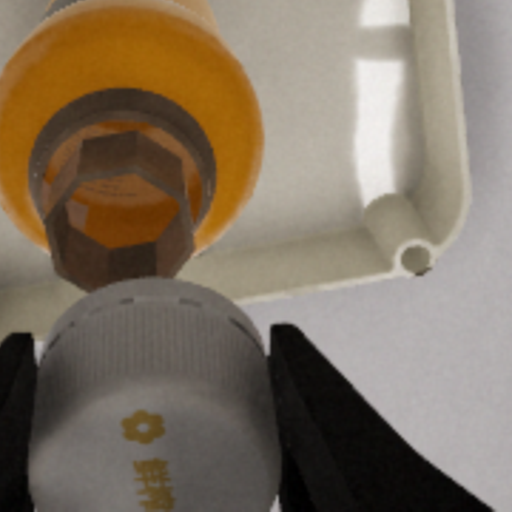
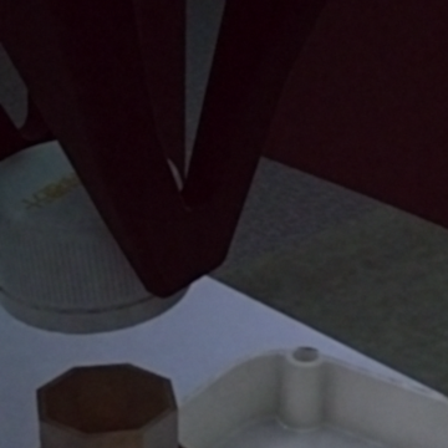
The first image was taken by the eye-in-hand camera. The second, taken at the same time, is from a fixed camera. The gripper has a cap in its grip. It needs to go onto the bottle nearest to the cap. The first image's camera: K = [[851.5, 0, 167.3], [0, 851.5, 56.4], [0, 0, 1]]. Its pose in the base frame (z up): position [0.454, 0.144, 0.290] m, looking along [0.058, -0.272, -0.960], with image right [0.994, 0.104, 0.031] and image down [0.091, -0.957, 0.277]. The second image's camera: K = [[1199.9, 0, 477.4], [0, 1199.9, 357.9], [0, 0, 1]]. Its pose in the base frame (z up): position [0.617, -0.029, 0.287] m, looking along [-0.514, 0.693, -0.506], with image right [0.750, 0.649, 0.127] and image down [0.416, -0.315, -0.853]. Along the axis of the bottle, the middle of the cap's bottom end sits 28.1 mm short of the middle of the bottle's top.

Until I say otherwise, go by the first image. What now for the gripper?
Swing the cap's rear end 7 deg towards the camera, pivoting on its leading end. Move the cap 5.2 mm left and 5.2 mm towards the camera. Then push it straight on.
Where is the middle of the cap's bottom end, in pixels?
(153, 368)
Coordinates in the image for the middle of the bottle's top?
(120, 235)
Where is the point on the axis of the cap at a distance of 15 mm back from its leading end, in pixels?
(154, 459)
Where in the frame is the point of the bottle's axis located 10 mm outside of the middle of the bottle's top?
(118, 266)
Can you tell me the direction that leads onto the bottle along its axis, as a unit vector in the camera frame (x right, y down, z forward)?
[-0.03, -0.28, 0.96]
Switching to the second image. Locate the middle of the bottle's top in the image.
(107, 398)
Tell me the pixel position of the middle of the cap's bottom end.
(97, 281)
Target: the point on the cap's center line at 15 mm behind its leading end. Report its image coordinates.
(84, 200)
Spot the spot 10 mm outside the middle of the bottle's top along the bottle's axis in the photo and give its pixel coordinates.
(105, 351)
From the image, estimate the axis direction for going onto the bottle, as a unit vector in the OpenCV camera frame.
[-0.13, 0.85, 0.51]
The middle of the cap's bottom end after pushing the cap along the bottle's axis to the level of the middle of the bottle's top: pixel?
(102, 421)
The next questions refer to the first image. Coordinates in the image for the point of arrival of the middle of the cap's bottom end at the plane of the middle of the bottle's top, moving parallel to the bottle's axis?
(150, 264)
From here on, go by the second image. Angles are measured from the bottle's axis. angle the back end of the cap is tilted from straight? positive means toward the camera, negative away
+4°
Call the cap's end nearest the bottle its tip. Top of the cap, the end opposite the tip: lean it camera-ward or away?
Away
